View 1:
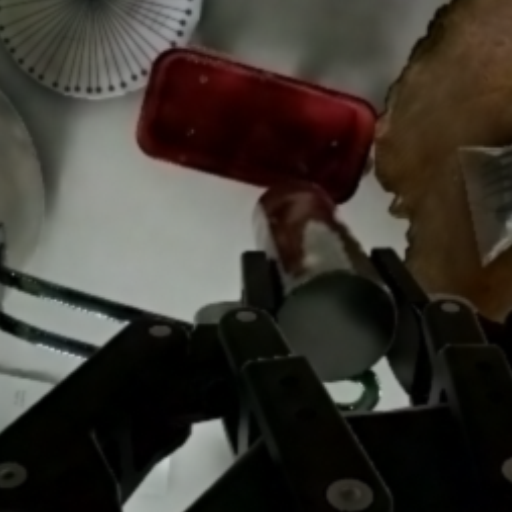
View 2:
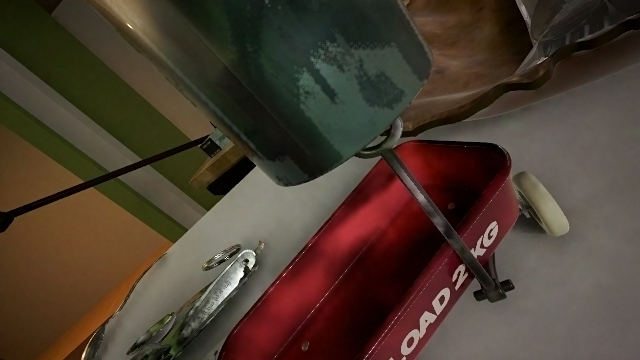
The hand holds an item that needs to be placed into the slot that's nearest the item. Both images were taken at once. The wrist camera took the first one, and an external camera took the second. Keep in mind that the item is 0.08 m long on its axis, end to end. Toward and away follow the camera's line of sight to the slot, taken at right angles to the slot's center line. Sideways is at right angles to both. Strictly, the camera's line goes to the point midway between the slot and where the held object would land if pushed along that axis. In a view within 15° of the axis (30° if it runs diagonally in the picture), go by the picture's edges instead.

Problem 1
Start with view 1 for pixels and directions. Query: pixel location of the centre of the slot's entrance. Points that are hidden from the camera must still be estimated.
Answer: [258, 129]
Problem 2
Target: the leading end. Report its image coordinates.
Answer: [294, 221]
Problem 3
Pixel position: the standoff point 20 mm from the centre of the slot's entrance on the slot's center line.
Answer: [261, 139]
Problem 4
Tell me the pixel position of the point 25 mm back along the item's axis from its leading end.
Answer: [304, 246]
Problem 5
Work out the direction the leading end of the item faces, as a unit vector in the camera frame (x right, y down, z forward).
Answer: [-0.01, -0.24, 0.97]
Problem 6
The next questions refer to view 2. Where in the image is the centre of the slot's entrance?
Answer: [343, 264]
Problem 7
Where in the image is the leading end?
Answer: [344, 117]
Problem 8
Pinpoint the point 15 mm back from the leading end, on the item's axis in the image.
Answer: [284, 42]
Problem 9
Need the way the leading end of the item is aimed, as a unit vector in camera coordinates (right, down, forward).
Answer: [0.64, 0.67, 0.38]
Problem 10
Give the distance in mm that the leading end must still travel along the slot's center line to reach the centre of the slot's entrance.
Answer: 36.9 mm
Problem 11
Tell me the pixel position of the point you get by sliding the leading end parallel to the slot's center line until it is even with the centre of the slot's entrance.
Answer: [447, 243]
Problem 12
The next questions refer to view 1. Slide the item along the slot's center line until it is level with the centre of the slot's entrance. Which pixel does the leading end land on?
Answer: [284, 192]
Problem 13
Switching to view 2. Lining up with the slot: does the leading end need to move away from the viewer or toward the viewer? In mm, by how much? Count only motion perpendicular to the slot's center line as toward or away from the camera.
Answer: 19.9 mm away
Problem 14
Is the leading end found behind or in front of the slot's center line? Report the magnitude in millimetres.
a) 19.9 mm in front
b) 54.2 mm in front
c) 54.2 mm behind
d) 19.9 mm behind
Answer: a
